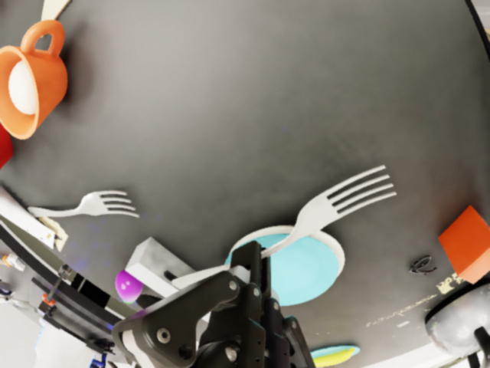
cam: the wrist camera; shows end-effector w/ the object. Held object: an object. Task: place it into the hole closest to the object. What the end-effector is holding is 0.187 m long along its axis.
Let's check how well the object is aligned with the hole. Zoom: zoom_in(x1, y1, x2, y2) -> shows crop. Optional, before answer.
zoom_in(120, 230, 220, 330)
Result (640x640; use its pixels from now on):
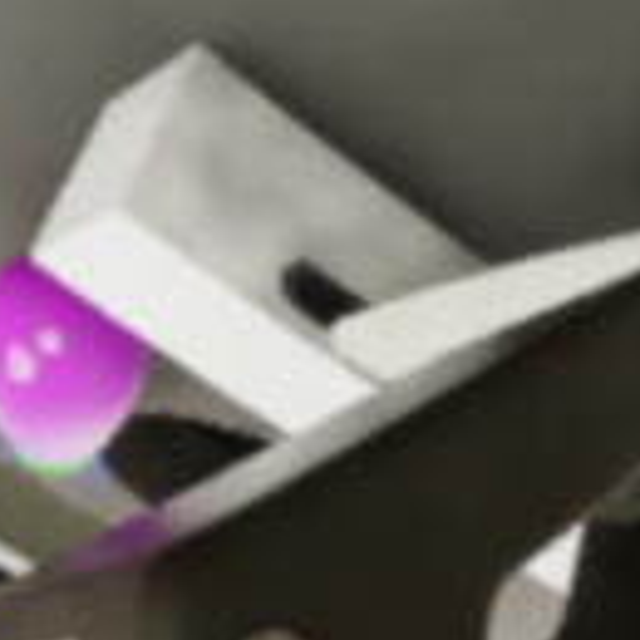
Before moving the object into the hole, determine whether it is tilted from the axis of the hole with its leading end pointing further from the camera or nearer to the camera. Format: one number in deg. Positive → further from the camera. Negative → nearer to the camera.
-1
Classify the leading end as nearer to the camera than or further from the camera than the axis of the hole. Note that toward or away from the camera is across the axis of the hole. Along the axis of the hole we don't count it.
nearer
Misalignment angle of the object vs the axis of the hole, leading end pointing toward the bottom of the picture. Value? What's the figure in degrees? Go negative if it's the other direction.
0
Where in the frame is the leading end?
[357, 359]
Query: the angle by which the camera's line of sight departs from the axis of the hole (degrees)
39
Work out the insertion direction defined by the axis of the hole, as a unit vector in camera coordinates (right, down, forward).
[-0.77, 0.48, 0.43]
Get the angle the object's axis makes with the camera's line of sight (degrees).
40
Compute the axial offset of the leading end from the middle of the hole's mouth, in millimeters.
1.5
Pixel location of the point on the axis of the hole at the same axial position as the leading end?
[355, 315]
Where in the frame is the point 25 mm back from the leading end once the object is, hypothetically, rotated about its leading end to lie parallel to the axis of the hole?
[471, 318]
